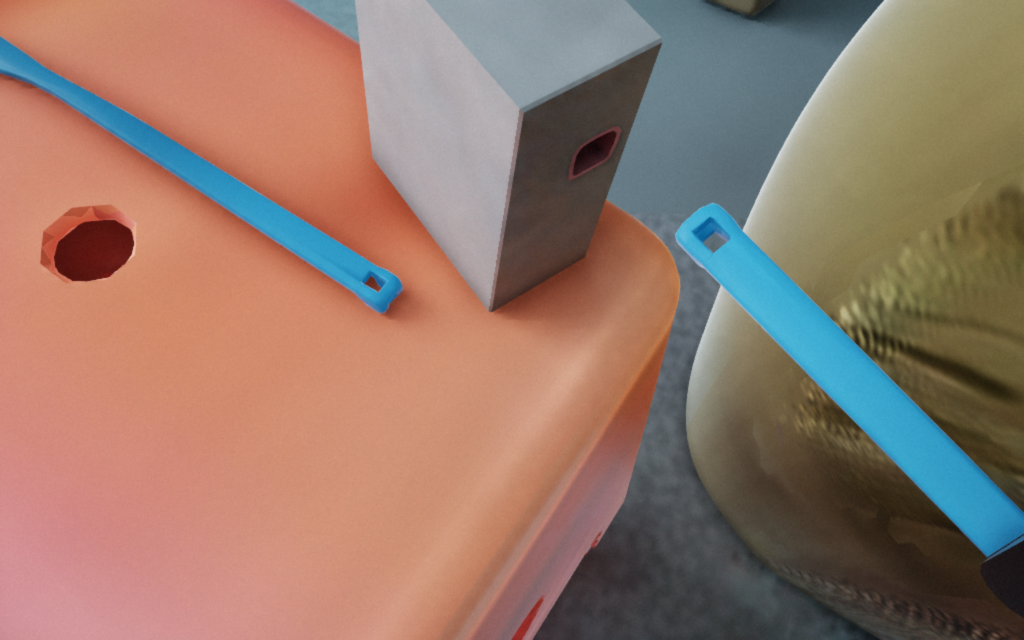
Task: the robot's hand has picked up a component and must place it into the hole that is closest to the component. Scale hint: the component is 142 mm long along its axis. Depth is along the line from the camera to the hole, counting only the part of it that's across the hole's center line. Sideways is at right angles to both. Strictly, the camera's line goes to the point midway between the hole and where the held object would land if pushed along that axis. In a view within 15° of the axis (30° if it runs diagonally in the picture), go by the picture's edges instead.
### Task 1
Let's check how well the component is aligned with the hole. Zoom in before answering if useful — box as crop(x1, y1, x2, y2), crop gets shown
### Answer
crop(500, 10, 930, 440)
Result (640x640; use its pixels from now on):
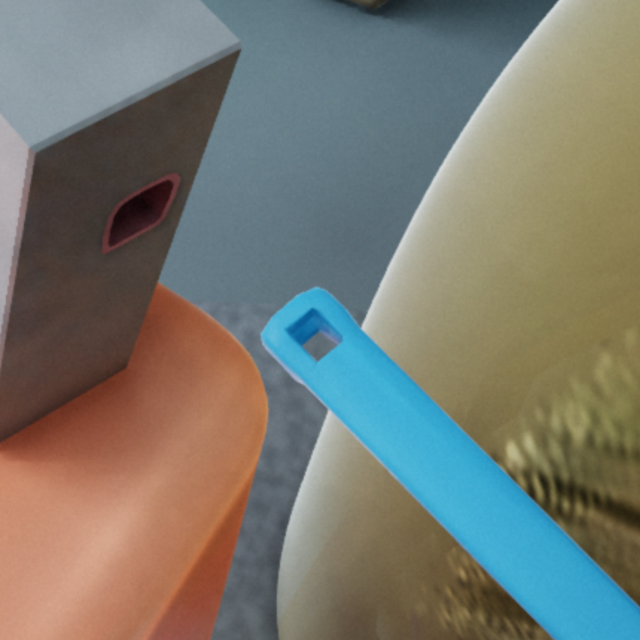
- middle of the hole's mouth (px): [140, 212]
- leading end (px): [285, 311]
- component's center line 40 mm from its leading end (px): [563, 596]
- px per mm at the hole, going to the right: 8.3
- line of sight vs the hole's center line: 67°
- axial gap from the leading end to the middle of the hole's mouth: 24.6 mm
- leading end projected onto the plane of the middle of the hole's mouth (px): [145, 157]
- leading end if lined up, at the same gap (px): [268, 356]
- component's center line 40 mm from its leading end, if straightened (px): [551, 605]

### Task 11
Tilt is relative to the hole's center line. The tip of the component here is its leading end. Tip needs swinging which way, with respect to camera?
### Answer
Toward the camera.

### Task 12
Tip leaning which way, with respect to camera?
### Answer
Away from the camera.

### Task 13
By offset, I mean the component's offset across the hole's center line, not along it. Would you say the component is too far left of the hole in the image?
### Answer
No

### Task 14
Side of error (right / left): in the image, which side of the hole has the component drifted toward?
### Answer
Right

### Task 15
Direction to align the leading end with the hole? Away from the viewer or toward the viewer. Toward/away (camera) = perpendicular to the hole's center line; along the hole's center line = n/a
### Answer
away
